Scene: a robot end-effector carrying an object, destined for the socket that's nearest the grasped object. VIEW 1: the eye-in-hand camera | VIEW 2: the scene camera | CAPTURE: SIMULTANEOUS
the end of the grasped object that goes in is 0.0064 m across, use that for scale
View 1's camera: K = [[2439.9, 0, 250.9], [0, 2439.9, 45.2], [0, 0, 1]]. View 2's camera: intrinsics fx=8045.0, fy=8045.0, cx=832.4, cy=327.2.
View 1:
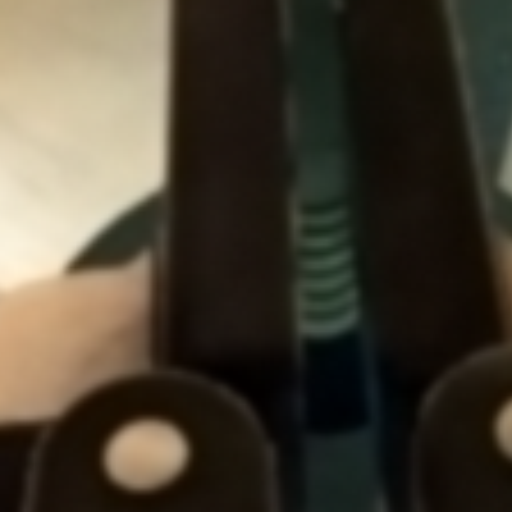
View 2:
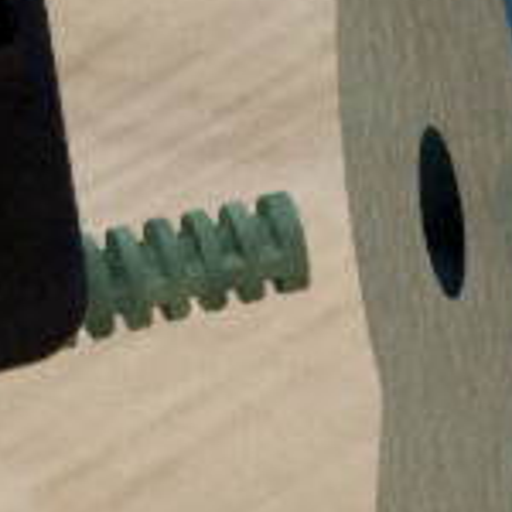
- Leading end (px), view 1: [320, 307]
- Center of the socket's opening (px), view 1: [329, 379]
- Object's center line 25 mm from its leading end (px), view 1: [307, 48]
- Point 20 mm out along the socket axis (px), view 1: [324, 208]
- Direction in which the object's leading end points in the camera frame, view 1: [0.05, 0.75, 0.66]
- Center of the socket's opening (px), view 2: [441, 212]
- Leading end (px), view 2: [296, 239]
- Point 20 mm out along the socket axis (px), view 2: [95, 259]
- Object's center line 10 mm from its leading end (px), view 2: [124, 278]
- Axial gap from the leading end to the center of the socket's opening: 8.6 mm
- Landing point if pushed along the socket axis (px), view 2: [444, 220]
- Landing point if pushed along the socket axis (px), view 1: [322, 377]
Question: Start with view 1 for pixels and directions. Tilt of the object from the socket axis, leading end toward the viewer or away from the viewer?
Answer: Toward
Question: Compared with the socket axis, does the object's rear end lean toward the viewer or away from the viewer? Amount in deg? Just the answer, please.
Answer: Away, 5°
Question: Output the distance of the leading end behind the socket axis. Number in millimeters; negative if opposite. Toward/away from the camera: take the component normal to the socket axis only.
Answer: 0.2
